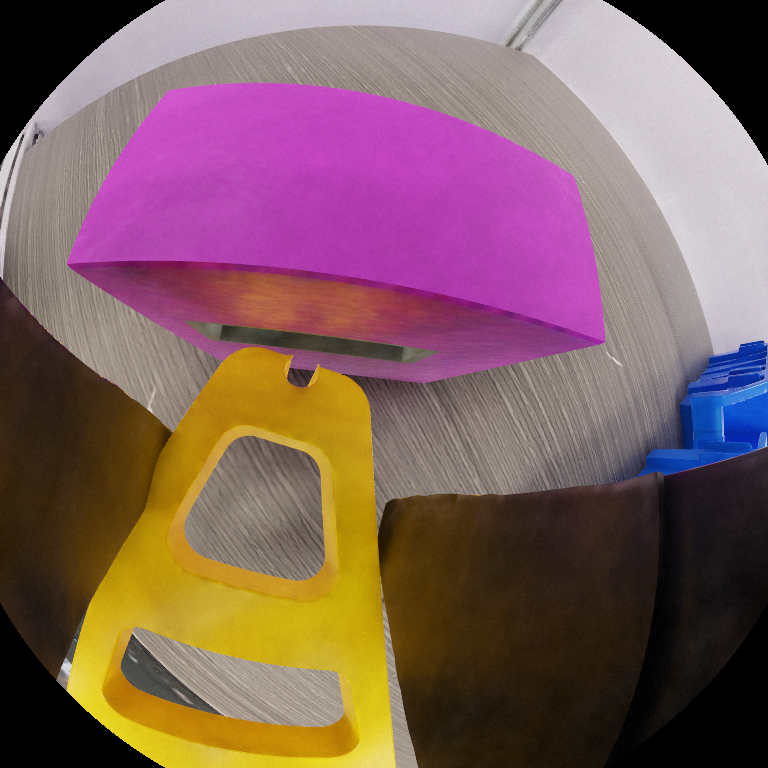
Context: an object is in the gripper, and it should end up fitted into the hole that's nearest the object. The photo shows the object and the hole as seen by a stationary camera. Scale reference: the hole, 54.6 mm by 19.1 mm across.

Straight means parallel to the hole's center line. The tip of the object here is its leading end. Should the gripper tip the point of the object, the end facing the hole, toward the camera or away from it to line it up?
Toward the camera
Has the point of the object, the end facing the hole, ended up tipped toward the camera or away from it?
Away from it
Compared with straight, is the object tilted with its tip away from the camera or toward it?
It's tilted with its tip away from the camera.
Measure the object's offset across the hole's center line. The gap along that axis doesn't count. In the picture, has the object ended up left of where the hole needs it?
Yes
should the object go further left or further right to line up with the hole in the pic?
further right
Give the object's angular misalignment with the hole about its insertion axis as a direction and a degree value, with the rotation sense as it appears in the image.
clockwise 6 deg
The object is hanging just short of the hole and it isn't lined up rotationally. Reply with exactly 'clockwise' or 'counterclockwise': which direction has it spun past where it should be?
clockwise
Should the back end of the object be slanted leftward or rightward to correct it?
It should be slanted rightward.
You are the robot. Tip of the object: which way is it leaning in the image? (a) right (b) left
a
